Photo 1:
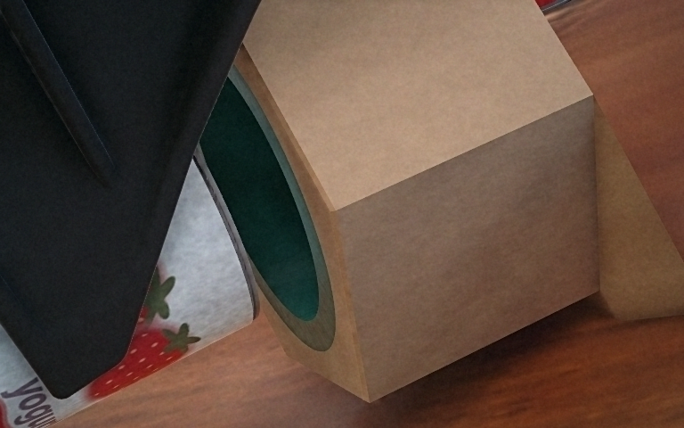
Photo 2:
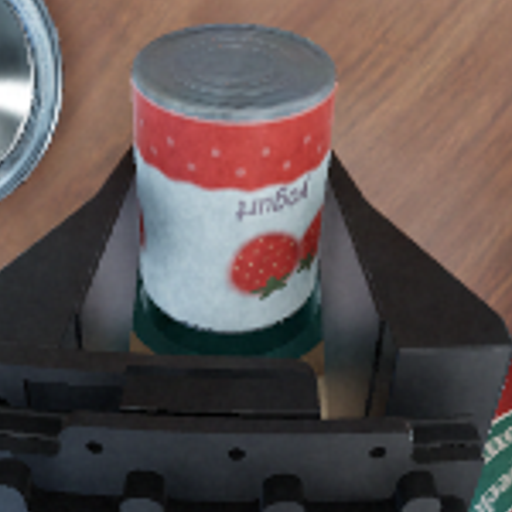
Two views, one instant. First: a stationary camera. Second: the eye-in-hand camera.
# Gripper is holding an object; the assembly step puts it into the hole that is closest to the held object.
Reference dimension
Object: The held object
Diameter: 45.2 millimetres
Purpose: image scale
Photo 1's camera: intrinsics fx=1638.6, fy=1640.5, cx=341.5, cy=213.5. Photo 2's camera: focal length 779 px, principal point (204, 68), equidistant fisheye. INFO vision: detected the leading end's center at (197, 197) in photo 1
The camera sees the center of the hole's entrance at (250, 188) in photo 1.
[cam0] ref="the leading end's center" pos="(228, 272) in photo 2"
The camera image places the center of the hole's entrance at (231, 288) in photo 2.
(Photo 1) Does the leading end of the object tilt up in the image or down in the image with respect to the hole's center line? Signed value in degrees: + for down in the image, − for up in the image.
-2
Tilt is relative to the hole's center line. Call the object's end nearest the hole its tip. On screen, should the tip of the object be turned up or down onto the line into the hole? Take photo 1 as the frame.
down
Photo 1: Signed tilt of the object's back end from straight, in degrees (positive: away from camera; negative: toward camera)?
+2°
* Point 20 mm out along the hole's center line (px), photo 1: (141, 236)
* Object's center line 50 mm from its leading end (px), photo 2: (233, 107)
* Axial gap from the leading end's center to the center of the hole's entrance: 0.9 cm
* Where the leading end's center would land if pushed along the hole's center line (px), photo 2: (228, 296)
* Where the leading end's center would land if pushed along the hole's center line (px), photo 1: (247, 175)
